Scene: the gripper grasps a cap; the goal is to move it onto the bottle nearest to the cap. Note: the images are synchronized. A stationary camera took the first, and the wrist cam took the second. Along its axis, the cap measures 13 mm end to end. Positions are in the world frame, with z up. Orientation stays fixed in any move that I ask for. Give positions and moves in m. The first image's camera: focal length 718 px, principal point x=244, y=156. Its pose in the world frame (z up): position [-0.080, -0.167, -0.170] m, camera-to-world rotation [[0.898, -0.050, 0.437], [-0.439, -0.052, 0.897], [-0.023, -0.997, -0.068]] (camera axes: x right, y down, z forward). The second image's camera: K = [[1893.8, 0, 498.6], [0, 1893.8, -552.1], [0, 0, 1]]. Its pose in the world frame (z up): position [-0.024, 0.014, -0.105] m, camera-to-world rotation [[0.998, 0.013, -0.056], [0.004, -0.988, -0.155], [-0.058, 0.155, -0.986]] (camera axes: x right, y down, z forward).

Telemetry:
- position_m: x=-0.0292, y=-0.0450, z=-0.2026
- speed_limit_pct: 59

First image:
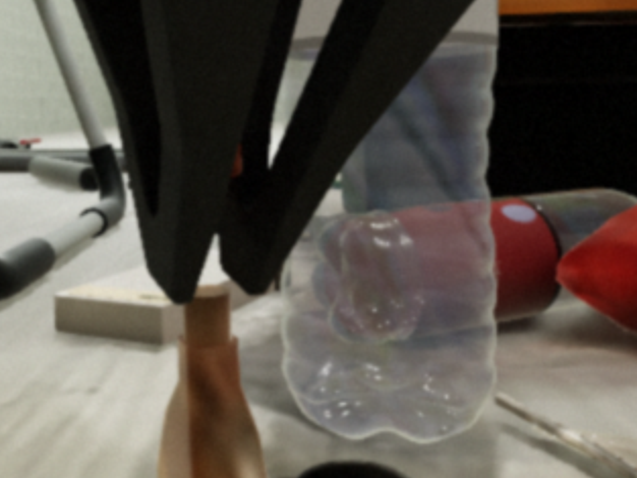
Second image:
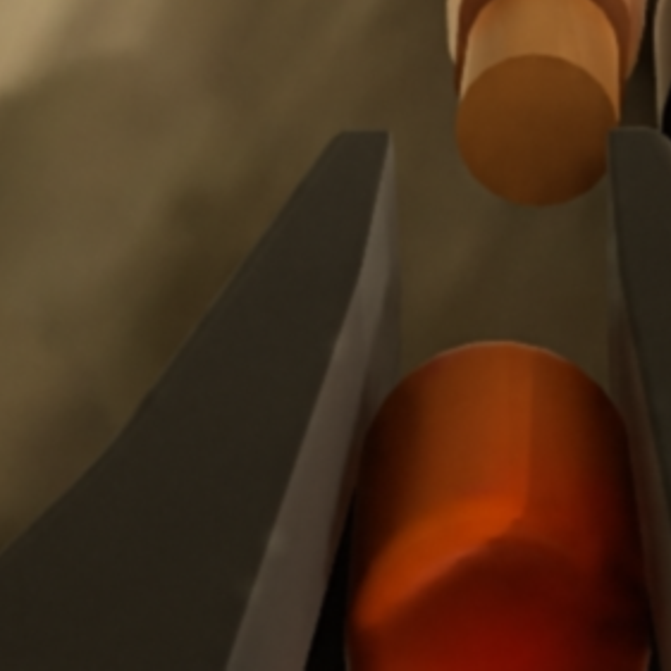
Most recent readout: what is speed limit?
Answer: 59%
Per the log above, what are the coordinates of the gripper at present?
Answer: x=-0.0292, y=-0.0450, z=-0.2026
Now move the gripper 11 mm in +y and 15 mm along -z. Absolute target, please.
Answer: x=-0.0292, y=-0.0340, z=-0.2176
